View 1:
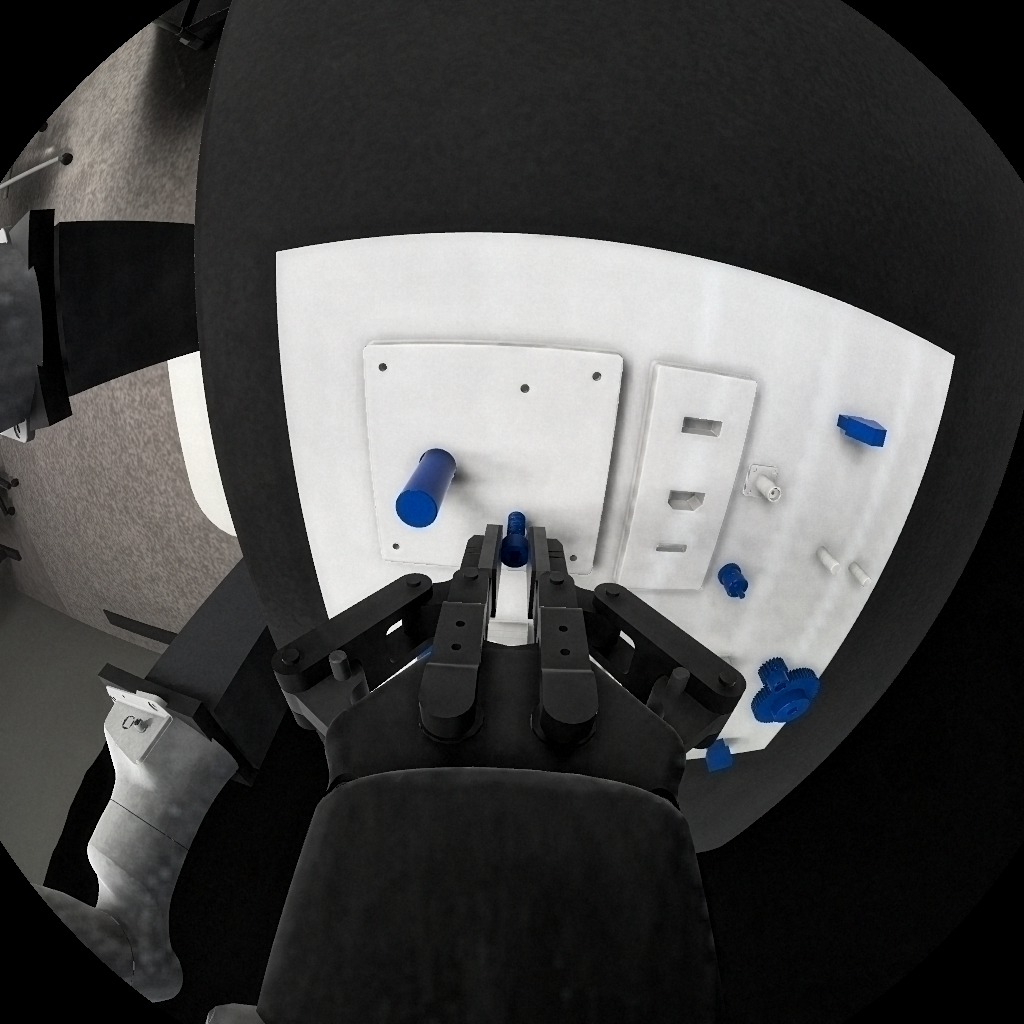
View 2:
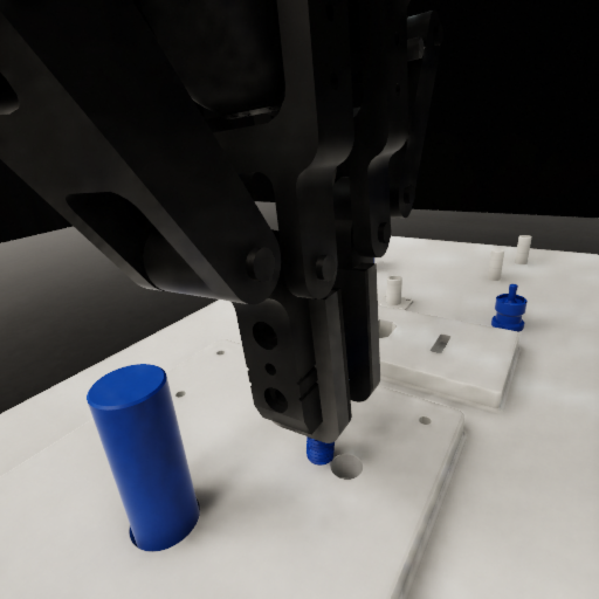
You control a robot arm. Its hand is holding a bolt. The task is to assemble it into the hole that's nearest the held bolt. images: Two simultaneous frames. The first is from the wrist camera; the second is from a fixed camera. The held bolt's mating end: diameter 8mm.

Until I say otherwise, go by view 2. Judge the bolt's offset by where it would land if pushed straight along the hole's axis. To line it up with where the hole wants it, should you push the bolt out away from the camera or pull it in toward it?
Pull in
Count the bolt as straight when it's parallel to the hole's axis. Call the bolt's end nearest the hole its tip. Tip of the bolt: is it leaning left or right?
Left.
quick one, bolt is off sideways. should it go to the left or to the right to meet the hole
to the right
